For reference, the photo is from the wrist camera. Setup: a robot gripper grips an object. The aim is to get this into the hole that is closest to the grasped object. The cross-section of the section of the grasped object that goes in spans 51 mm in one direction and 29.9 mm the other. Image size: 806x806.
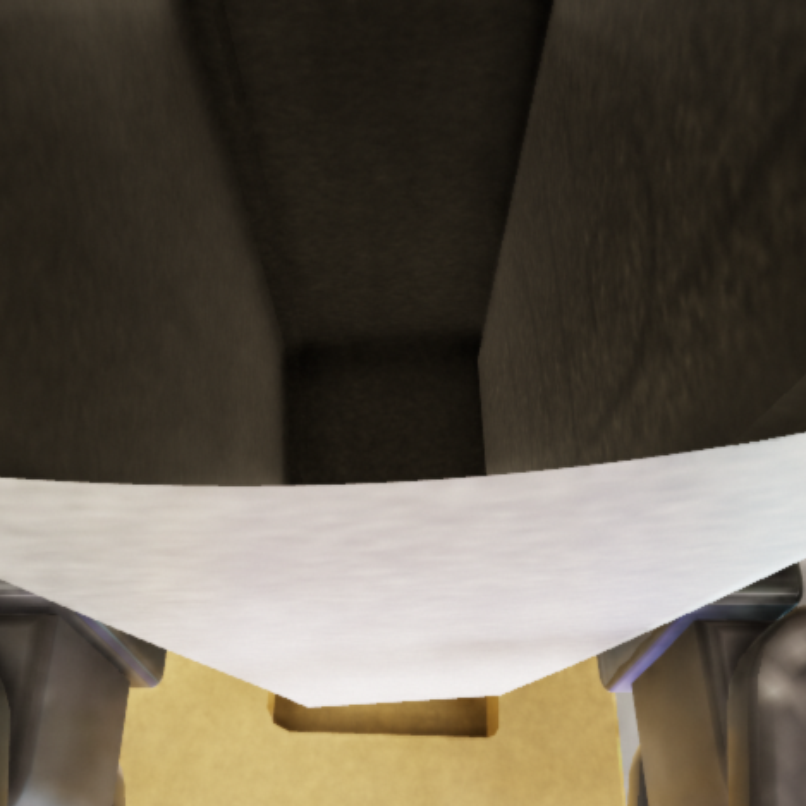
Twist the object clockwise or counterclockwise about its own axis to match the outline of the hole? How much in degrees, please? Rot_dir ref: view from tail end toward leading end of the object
clockwise, 5°
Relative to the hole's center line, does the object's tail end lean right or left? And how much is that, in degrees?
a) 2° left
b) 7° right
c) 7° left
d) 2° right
a
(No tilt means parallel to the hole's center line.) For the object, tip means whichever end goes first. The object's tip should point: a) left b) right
a
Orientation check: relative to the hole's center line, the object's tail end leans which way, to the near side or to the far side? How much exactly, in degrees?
near side, 9°
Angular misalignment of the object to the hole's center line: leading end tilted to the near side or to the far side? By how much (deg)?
far side, 9°
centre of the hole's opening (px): [390, 547]
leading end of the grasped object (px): [392, 511]
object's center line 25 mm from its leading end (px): [390, 456]
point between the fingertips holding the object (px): [383, 211]
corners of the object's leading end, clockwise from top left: [287, 357], [480, 347], [513, 687], [290, 701]
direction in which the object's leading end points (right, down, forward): [-0.01, 0.36, 0.93]
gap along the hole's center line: 15.0 mm
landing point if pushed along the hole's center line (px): [387, 550]
